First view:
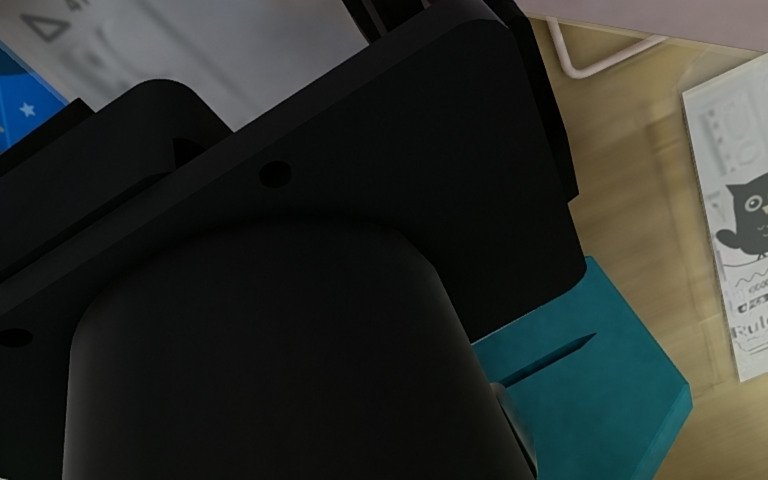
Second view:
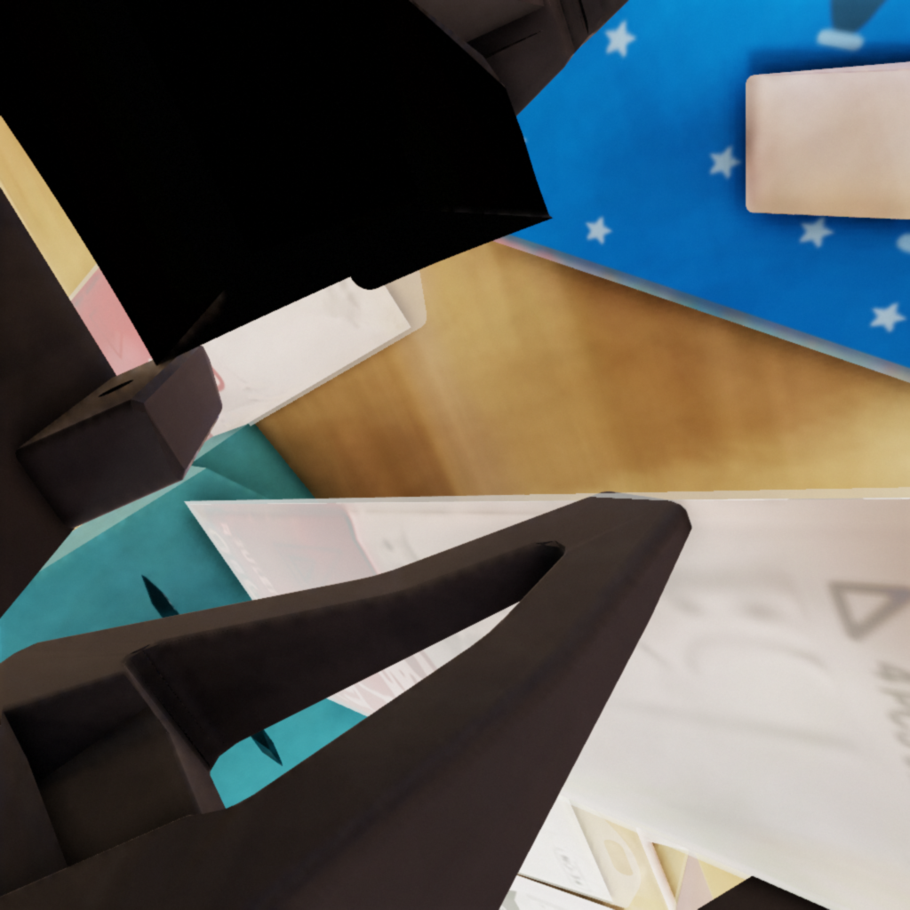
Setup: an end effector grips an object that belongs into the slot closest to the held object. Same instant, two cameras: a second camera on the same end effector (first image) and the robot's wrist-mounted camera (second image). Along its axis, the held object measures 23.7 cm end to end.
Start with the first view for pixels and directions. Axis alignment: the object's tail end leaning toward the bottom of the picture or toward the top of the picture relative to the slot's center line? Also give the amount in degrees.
8° up
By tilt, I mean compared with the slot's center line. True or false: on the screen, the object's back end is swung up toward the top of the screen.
True
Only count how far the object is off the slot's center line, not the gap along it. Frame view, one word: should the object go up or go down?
down
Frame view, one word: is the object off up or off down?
up
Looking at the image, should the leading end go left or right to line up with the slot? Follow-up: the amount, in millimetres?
20 mm right
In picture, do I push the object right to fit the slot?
Yes
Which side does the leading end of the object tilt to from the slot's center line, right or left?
Right
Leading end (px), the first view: (463, 350)
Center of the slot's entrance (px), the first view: (510, 380)
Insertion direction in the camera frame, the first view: [0.45, 0.51, 0.73]
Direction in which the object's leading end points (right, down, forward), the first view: [0.50, 0.60, 0.63]
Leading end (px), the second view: (253, 602)
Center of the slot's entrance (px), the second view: (215, 676)
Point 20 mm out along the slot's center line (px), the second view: (230, 694)
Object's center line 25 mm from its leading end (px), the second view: (285, 610)
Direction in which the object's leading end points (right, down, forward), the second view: [-0.62, 0.06, 0.78]
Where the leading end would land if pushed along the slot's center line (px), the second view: (252, 601)
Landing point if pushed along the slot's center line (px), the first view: (464, 351)
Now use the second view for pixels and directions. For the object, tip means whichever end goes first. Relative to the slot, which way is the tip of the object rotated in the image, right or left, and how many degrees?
Left, 7 degrees
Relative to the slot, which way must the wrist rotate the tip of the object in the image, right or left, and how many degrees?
Right, 7 degrees
